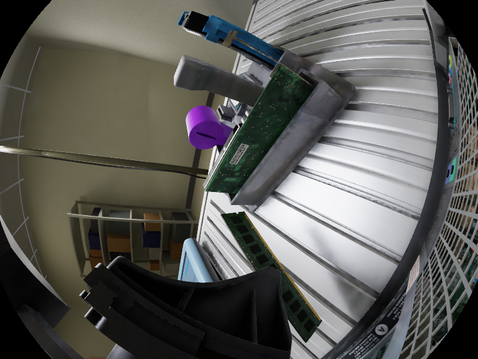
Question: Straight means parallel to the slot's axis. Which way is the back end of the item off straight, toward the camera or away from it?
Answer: Away from the camera, by 2°.
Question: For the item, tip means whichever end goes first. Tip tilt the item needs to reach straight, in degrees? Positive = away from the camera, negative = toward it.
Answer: +2°
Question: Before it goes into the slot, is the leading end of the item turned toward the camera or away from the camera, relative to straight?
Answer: toward
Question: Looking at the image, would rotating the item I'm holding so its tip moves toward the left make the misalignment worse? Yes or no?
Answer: Yes
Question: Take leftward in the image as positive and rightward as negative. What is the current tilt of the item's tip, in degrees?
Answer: 12°
